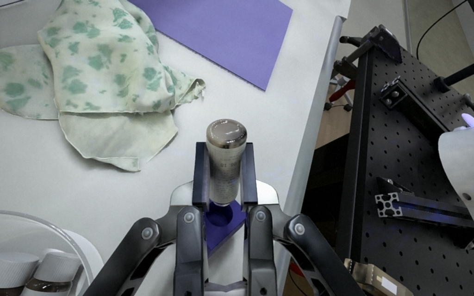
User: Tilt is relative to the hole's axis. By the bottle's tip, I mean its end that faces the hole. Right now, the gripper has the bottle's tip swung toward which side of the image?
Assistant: Right
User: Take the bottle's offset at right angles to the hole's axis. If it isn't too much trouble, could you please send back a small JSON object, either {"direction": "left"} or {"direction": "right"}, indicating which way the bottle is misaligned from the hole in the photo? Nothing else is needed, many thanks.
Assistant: {"direction": "left"}
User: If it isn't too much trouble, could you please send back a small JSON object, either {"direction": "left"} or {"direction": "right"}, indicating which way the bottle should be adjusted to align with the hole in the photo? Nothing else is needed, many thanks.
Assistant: {"direction": "right"}
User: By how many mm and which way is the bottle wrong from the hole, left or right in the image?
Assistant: 3 mm left
